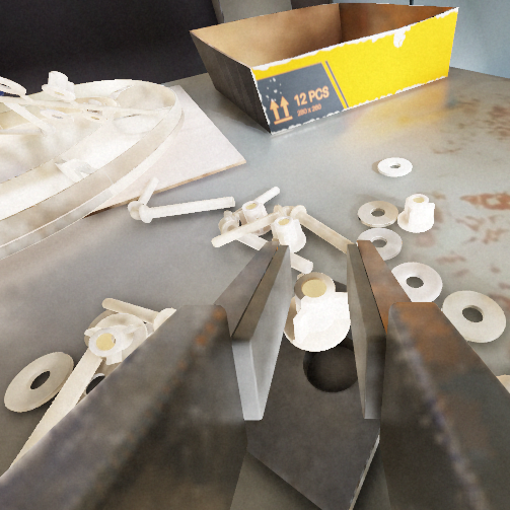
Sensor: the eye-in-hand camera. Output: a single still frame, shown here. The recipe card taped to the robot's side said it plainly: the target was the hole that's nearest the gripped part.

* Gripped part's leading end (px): (316, 319)
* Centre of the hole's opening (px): (332, 361)
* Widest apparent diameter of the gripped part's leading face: 68 px
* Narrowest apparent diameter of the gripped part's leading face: 59 px
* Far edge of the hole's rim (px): (326, 334)
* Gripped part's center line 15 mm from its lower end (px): (314, 294)
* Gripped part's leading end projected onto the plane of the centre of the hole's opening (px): (324, 353)
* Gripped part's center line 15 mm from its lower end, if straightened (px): (309, 294)
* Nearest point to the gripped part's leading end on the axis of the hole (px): (325, 327)

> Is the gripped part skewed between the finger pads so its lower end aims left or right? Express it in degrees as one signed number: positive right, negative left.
-1

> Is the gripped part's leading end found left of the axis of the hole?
Yes

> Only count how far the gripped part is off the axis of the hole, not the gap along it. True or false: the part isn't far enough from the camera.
False

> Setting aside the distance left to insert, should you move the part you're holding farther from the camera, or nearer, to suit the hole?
Nearer

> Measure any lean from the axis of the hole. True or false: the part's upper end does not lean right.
false

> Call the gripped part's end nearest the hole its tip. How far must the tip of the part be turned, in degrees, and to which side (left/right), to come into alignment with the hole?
6 degrees, right
